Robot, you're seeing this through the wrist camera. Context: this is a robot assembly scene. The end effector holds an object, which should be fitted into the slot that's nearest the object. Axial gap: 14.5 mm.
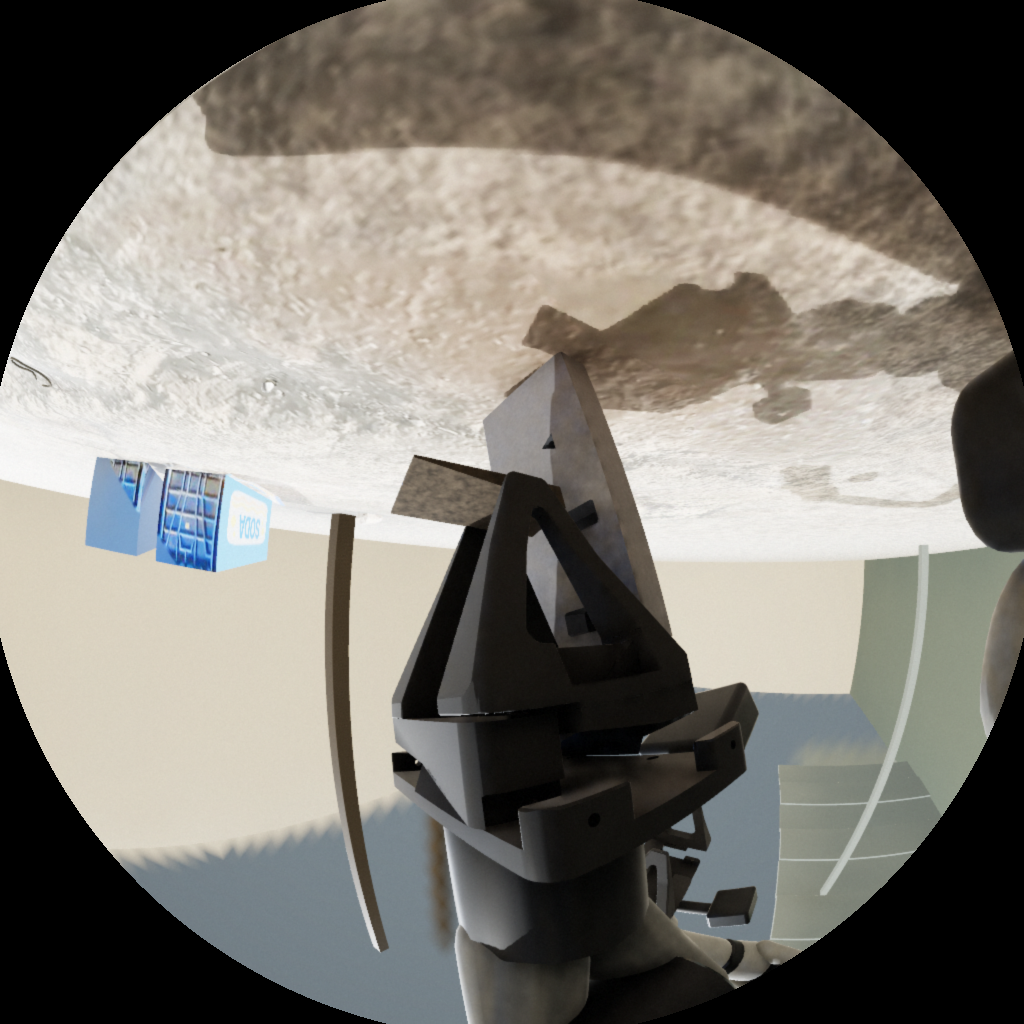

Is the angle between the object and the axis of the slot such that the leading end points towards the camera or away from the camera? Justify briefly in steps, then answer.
If it were straight, the object would be seen about 44° from end-on
It's seen about 58° from end-on
Its rear end leans 58 - 44 = 14° away from the camera, so its leading end points towards the camera
So: Towards
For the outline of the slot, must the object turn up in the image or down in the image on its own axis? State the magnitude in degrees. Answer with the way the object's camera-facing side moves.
Down, 4°
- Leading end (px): (546, 513)
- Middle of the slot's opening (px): (570, 523)
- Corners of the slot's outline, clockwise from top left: (544, 524), (592, 498), (599, 521), (549, 546)
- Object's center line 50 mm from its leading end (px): (420, 490)
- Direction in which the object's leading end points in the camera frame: [0.88, 0.15, 0.46]
